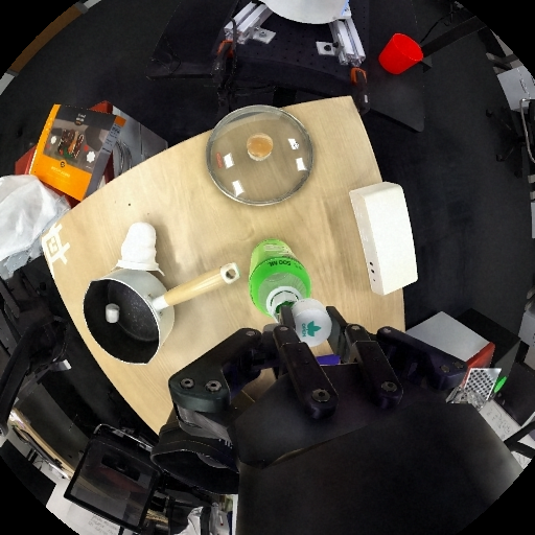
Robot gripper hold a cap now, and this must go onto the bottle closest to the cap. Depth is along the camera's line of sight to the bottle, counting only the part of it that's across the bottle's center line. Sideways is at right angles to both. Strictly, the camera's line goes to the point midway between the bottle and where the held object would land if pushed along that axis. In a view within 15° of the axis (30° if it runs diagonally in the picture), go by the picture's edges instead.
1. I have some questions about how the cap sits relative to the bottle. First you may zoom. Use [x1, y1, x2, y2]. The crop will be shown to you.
[240, 270, 350, 380]
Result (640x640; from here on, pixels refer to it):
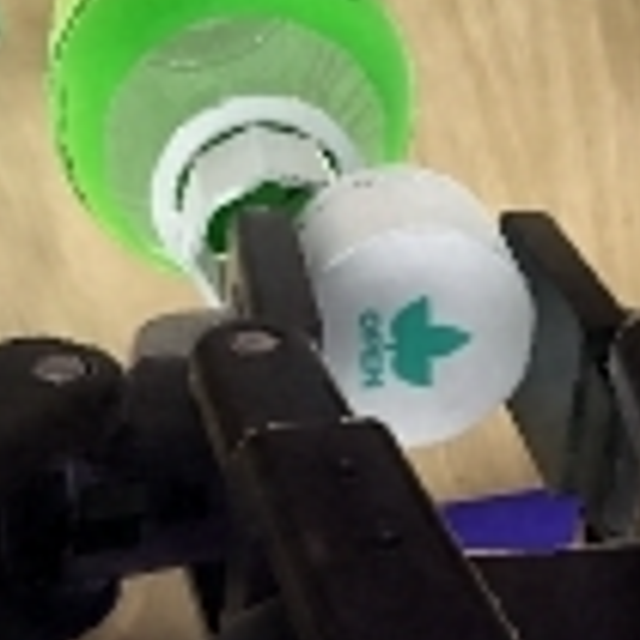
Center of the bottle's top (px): x=274, y=253
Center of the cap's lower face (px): x=388, y=270
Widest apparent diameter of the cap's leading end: 227 px
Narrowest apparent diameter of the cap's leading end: 200 px
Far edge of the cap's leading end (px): x=419, y=362
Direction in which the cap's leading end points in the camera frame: [0.01, -0.22, 0.98]
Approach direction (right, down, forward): [-0.04, -0.25, 0.97]
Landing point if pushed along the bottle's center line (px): x=375, y=240
